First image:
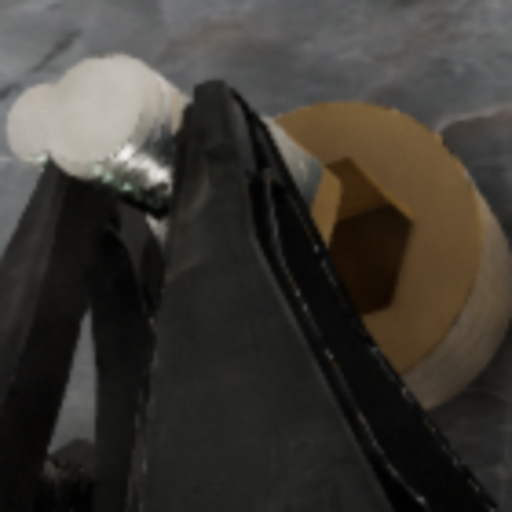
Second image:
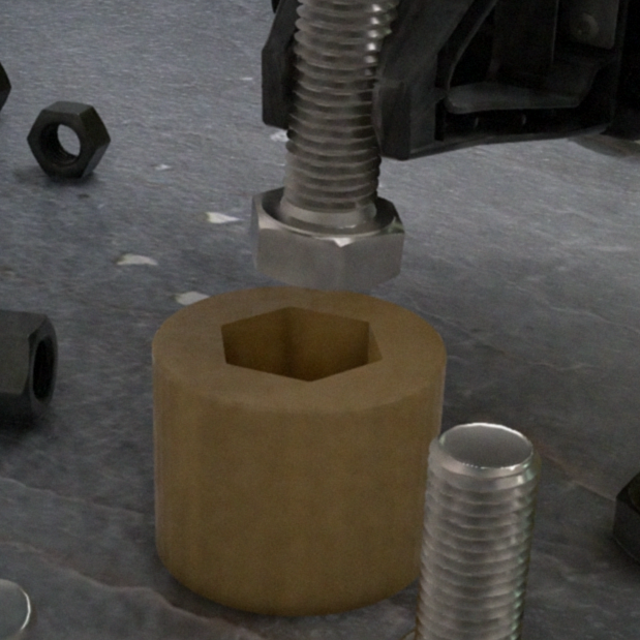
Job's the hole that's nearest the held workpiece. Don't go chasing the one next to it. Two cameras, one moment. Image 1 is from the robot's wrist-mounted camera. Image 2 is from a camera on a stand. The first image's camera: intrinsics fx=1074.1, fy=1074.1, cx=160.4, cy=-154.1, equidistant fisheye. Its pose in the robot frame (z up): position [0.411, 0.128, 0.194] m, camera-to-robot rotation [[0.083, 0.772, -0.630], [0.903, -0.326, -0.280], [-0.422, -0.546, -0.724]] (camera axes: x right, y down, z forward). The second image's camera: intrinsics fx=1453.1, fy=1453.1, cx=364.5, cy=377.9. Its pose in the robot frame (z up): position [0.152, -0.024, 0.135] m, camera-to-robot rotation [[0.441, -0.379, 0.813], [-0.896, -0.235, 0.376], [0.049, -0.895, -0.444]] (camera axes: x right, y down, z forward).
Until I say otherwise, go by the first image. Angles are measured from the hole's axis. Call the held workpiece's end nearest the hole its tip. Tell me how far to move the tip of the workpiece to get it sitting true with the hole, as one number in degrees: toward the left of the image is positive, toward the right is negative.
4°

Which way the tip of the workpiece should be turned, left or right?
It should be turned to the left.

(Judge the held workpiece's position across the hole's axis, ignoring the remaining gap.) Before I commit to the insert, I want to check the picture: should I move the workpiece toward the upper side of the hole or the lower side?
Move it toward the lower side in the picture.

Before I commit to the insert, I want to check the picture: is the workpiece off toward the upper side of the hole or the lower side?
It's off toward the upper side in the picture.
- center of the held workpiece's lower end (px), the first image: (262, 217)
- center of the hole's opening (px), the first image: (325, 245)
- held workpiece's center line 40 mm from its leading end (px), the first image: (131, 134)
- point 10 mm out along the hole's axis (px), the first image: (306, 230)
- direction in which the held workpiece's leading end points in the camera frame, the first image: [0.48, 0.53, 0.70]
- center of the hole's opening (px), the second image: (300, 342)
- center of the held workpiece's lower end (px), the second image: (323, 263)
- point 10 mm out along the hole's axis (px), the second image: (301, 289)
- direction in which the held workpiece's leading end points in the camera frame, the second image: [-0.10, 0.88, 0.47]
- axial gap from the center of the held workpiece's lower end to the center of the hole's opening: 16.6 mm
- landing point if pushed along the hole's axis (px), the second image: (319, 351)
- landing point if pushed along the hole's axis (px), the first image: (296, 242)

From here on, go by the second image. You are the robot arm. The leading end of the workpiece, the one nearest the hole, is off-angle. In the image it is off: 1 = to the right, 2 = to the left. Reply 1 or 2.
2
